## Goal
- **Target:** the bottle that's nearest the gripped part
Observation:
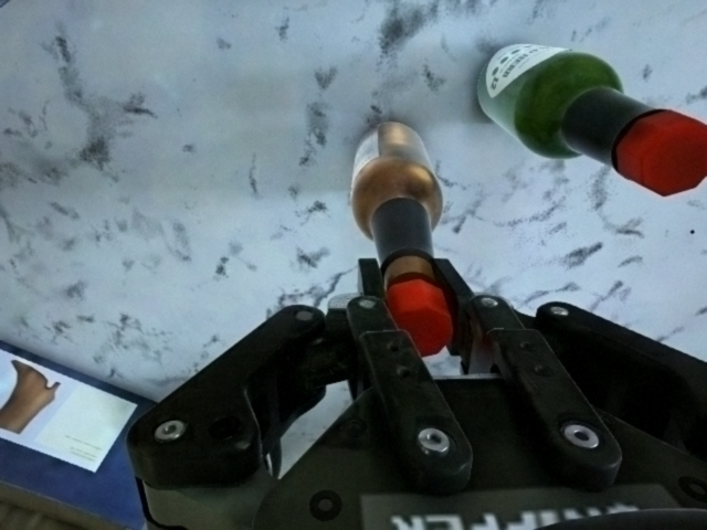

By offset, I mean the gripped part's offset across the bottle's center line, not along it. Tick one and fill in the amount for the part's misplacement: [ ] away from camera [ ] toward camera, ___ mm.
Toward camera, 2.1 mm
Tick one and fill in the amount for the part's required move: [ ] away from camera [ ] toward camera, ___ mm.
Away from camera, 2.1 mm
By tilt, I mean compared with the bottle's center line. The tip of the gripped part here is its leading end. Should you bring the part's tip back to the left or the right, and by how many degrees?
The right, 5.5°
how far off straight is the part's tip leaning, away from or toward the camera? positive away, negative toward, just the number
-3.3°
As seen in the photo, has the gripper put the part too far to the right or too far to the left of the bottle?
It has put it too far to the left.
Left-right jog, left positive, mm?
-1.0 mm
